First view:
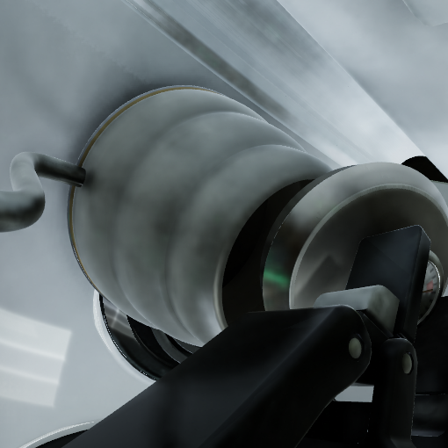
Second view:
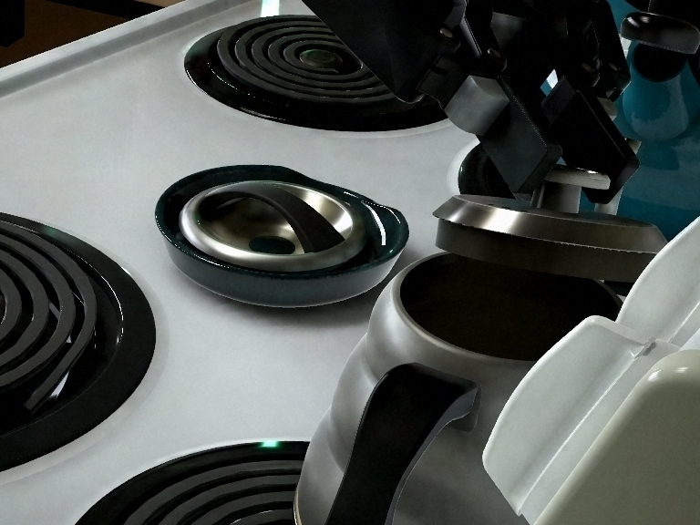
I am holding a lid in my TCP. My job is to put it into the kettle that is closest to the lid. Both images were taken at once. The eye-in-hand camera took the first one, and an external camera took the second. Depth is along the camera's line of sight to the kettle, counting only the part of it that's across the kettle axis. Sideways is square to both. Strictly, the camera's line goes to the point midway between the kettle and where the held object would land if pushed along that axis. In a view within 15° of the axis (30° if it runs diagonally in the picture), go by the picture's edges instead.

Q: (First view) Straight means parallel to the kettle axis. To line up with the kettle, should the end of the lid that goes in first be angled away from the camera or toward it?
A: toward
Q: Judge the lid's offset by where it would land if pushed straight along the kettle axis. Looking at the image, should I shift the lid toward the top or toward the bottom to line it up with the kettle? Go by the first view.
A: Shift it toward the bottom of the image.
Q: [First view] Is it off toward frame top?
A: Yes
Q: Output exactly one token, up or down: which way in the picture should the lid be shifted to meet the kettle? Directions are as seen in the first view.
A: down
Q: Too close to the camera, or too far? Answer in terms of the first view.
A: Too far.
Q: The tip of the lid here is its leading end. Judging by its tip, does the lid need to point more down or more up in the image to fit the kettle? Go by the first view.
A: down
